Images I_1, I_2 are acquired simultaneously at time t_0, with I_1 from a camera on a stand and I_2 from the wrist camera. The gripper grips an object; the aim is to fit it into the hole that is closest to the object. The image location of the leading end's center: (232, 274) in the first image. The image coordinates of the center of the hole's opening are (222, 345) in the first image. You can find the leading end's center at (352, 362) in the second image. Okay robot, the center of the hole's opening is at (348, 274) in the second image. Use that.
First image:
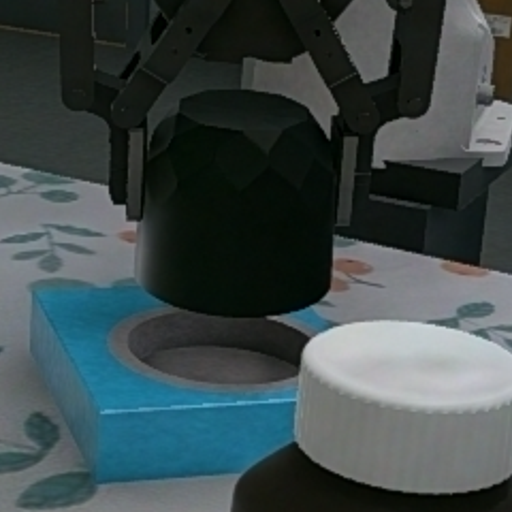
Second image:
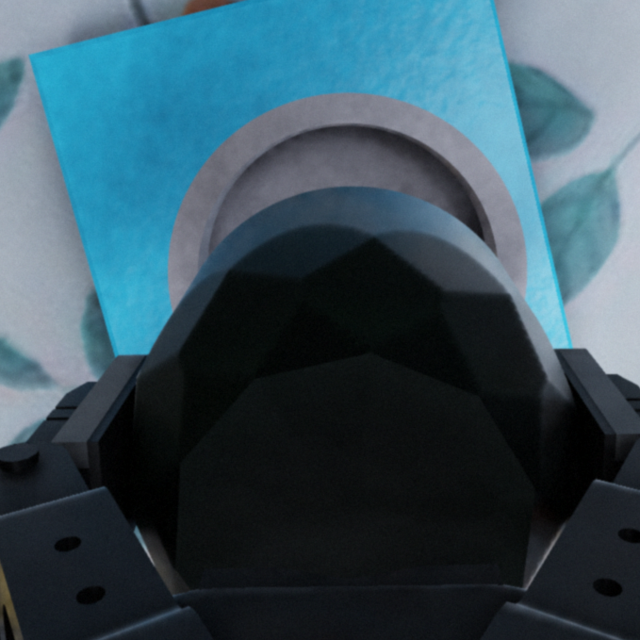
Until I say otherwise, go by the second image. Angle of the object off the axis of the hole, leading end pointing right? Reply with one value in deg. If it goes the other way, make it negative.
0.8
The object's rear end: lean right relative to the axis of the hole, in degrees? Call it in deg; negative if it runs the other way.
-0.8
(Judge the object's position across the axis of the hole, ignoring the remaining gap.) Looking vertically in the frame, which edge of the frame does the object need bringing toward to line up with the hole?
The top edge
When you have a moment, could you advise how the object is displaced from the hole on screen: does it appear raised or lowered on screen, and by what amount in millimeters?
Lowered, 13.9 mm
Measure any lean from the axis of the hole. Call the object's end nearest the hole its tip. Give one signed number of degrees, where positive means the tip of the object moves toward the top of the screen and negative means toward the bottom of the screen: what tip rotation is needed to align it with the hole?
-4.9
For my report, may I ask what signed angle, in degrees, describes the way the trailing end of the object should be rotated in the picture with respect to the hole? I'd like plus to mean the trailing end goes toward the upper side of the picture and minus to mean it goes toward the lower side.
+4.9°
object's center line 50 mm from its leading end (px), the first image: (240, 152)
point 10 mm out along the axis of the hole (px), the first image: (224, 322)
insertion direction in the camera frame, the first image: [-0.05, 0.95, 0.29]
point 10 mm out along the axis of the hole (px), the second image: (349, 280)
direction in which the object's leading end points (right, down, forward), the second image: [-0.01, -0.18, 0.98]
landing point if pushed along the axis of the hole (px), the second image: (350, 327)
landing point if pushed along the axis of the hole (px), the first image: (226, 359)
